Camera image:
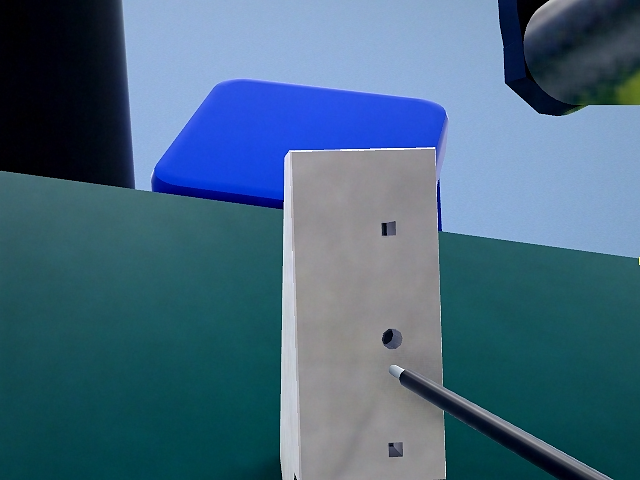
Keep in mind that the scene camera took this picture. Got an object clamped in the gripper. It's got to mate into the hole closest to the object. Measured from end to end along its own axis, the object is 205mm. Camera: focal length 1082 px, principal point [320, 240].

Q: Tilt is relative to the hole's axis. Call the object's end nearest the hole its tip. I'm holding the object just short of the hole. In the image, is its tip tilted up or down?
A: Up

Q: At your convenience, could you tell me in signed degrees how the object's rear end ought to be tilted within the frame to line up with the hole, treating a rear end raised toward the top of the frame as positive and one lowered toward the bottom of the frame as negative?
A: +4.8°

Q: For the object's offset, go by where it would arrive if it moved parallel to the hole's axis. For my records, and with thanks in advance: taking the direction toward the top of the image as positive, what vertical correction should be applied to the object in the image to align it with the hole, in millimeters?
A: +7 mm

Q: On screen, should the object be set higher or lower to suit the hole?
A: higher

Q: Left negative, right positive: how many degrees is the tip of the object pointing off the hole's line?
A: -9.2°

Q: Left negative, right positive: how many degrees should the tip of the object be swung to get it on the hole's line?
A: 9.2°

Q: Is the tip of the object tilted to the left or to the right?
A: The tip is tilted to the left.
